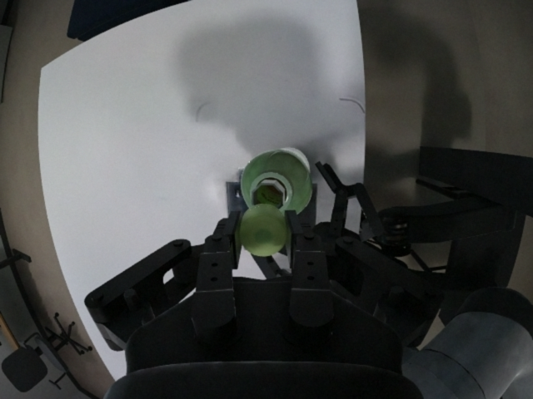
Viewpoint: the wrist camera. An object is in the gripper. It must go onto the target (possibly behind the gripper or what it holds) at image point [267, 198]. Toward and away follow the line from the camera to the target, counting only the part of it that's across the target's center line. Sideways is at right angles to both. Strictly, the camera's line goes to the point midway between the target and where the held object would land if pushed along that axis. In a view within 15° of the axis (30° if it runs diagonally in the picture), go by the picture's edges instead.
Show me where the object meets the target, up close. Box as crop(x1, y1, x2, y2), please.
crop(220, 170, 340, 290)
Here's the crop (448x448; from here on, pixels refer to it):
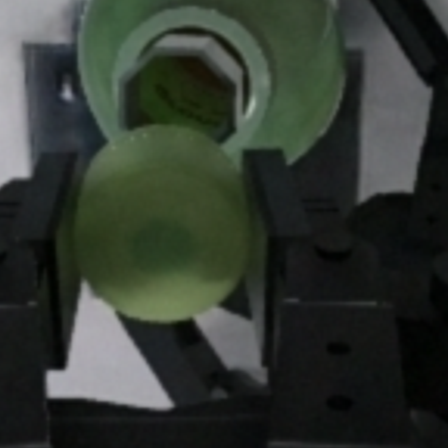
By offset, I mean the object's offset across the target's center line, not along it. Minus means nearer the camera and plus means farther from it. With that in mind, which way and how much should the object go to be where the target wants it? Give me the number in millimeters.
-12.5 mm
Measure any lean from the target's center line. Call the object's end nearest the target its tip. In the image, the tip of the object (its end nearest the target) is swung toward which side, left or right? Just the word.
left
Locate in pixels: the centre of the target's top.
(176, 106)
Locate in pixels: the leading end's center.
(162, 203)
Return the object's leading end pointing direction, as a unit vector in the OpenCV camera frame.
[-0.01, -0.29, 0.96]
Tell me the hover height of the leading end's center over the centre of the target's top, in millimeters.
14.1
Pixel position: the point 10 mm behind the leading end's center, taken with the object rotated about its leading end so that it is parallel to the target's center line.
(152, 223)
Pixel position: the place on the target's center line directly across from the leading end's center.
(163, 124)
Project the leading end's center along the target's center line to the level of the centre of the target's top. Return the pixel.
(175, 179)
